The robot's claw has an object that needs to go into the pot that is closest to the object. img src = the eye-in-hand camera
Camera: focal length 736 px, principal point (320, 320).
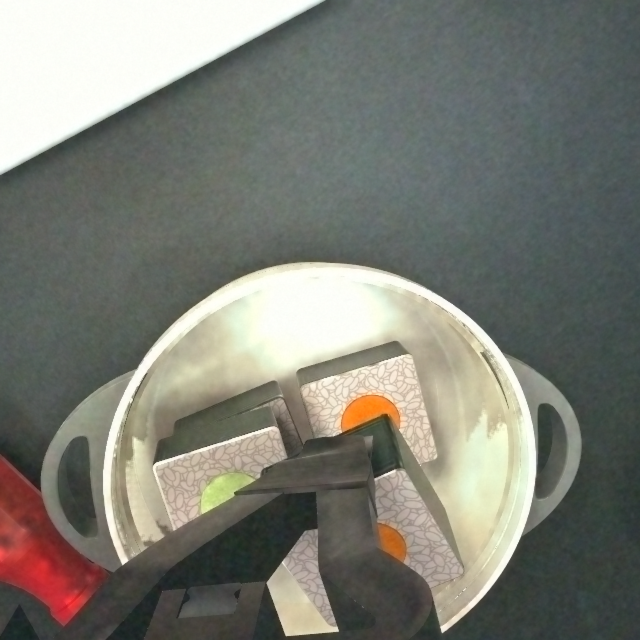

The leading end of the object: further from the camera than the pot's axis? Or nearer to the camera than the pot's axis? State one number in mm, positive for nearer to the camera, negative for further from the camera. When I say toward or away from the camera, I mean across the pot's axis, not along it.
0.6

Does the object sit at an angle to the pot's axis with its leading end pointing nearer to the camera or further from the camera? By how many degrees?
nearer, 14°

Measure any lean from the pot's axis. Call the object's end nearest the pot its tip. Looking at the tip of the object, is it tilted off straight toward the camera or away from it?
Toward

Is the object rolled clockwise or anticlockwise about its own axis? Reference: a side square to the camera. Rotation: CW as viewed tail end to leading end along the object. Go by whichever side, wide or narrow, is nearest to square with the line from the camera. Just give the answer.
anticlockwise

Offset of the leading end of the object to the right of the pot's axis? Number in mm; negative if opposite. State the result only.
6.2

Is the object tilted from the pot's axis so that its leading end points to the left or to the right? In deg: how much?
right, 7°

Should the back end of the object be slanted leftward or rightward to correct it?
It should be slanted rightward.
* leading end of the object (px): (354, 490)
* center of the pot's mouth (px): (326, 484)
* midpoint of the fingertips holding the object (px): (360, 512)
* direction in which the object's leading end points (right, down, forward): [-0.06, -0.46, 0.89]
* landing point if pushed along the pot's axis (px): (348, 474)
